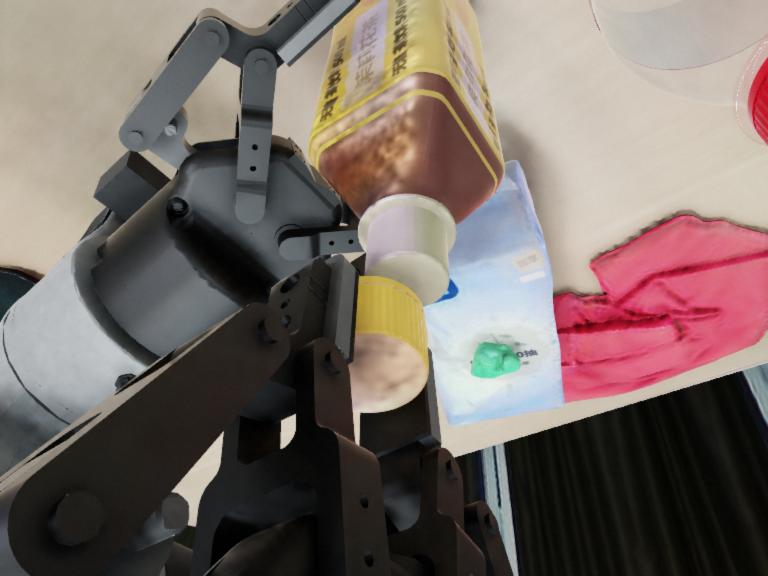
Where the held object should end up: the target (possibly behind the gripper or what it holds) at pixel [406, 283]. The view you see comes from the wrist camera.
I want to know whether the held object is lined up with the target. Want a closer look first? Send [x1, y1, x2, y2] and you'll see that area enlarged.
[220, 150, 520, 450]
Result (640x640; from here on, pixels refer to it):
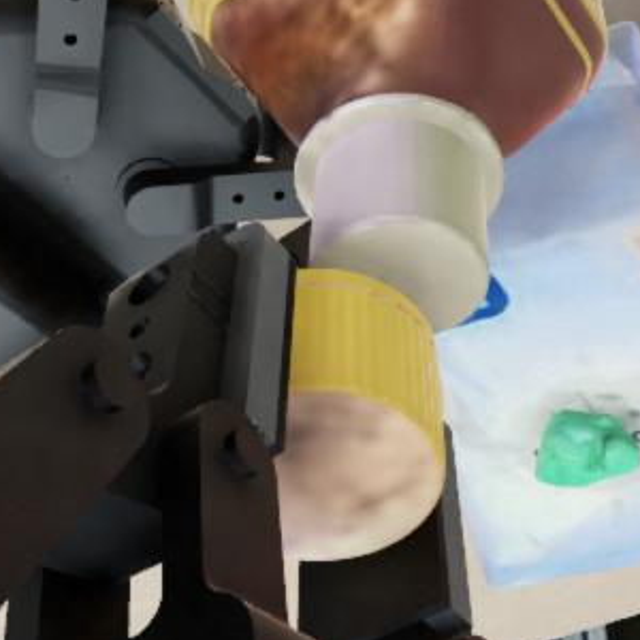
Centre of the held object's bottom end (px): [320, 360]
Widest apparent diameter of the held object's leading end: 235 px
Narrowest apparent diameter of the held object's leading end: 175 px
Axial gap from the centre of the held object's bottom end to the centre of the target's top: 10.9 mm
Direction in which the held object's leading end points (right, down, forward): [0.00, -0.62, 0.78]
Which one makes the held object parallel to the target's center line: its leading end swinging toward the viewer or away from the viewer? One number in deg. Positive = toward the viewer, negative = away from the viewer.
10
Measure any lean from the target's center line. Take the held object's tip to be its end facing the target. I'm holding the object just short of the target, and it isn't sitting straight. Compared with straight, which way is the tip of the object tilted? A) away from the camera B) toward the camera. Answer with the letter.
A
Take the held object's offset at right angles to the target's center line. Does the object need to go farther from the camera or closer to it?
Closer to the camera, by 3.9 mm.
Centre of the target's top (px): [398, 285]
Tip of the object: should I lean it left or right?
Right.
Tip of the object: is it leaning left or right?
Left.
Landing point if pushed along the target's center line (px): [323, 300]
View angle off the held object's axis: 42°
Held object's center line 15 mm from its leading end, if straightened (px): [314, 452]
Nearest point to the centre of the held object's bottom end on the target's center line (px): [397, 345]
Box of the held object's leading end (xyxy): [202, 268, 437, 443]
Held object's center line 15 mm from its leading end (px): [317, 440]
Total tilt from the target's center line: 10°
